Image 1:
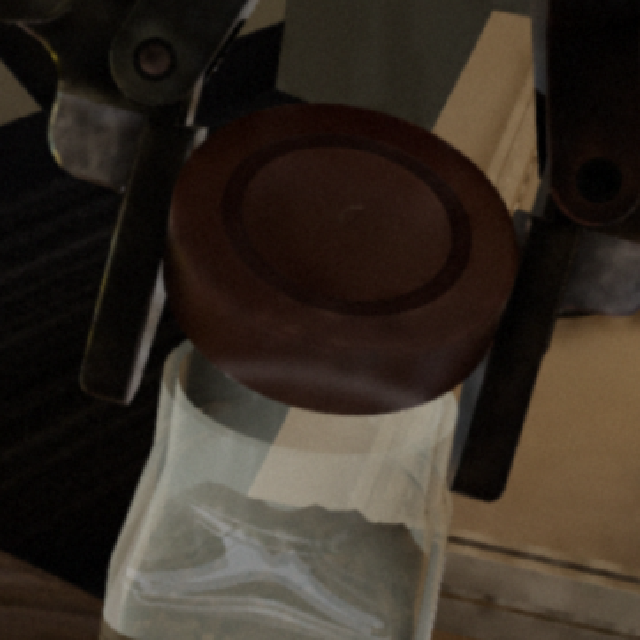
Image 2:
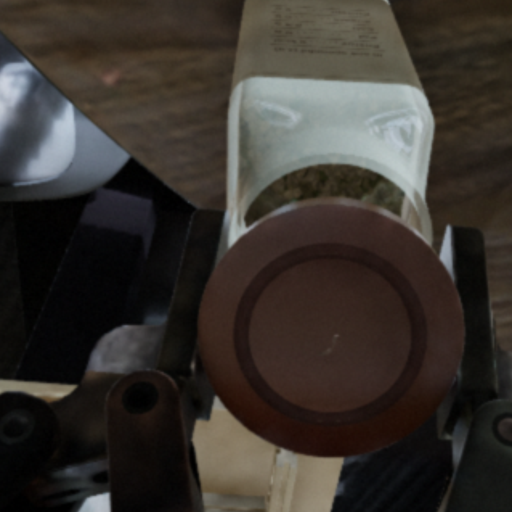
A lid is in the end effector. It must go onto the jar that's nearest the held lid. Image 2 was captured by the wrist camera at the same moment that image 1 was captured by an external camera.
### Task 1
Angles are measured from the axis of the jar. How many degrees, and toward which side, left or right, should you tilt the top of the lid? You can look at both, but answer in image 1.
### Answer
4 degrees, left
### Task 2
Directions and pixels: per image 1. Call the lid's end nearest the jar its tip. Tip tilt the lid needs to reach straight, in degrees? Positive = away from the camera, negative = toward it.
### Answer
-23°
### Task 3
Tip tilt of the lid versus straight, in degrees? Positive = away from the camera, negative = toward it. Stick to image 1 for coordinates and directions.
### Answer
+23°
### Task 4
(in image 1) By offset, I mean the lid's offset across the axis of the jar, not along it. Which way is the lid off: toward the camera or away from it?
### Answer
Away from the camera, 7.9 mm.
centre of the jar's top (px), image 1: (310, 388)
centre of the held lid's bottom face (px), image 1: (330, 285)
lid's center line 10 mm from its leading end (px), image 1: (344, 233)
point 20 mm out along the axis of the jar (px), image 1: (333, 247)
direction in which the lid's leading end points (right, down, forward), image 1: [-0.14, 0.69, 0.71]
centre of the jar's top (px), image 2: (330, 245)
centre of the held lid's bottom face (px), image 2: (330, 316)
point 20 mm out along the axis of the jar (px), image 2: (336, 312)
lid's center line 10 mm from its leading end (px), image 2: (329, 333)
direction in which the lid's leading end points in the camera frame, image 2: [0.06, -0.22, 0.97]
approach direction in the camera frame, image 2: [-0.01, -0.58, 0.81]
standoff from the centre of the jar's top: 11.3 mm
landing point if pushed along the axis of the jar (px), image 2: (327, 279)
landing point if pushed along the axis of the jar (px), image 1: (318, 363)
